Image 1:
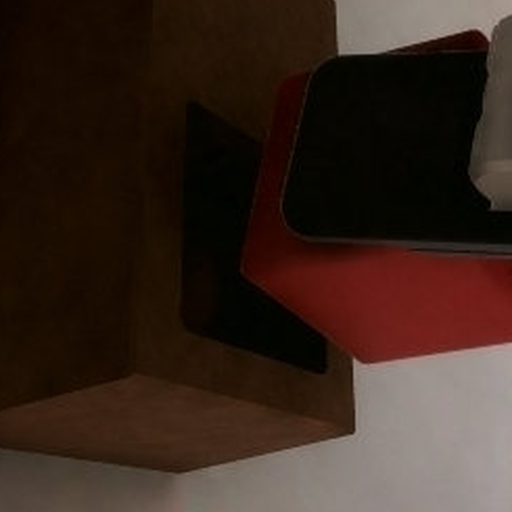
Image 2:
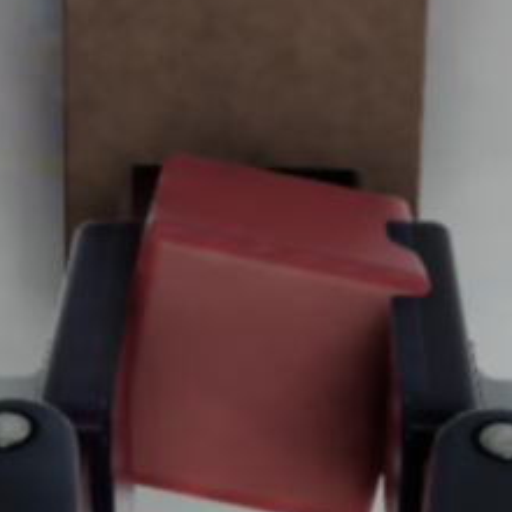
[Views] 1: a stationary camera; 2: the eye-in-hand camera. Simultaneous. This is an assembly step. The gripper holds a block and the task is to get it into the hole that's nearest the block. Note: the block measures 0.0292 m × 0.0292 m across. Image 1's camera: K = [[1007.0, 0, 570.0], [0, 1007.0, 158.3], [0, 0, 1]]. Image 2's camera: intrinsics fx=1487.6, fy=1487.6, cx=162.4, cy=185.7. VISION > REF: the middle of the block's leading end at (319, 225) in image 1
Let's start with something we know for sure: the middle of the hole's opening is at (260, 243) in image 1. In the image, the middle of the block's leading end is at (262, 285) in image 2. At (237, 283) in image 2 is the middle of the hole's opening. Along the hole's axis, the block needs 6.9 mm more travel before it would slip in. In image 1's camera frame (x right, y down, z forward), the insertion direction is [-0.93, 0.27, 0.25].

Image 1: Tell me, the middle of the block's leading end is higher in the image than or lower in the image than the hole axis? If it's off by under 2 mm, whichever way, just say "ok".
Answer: ok
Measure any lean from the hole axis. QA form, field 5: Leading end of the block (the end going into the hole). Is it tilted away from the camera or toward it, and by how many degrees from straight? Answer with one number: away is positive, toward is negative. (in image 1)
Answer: 2°
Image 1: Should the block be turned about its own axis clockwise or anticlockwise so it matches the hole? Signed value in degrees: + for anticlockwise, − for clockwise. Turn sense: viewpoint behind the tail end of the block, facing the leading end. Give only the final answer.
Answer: 11
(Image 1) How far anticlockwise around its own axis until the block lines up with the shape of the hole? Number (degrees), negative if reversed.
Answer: 11
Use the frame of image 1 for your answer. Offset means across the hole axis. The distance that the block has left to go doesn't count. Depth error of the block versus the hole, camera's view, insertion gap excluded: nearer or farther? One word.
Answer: farther
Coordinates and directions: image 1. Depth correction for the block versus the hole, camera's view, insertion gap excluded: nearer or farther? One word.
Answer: nearer
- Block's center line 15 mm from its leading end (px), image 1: (420, 204)
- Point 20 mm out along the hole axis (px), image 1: (396, 204)
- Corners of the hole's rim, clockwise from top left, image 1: (186, 96), (320, 180), (327, 376), (179, 328)
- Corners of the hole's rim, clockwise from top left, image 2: (119, 164), (361, 169), (353, 401), (118, 393)
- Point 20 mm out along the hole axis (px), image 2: (232, 331)
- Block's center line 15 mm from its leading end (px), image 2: (261, 332)
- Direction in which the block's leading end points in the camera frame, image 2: [0.07, -0.28, 0.96]
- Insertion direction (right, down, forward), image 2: [0.08, -0.20, 0.98]
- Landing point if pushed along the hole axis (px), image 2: (263, 270)
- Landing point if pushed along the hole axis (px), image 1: (274, 238)
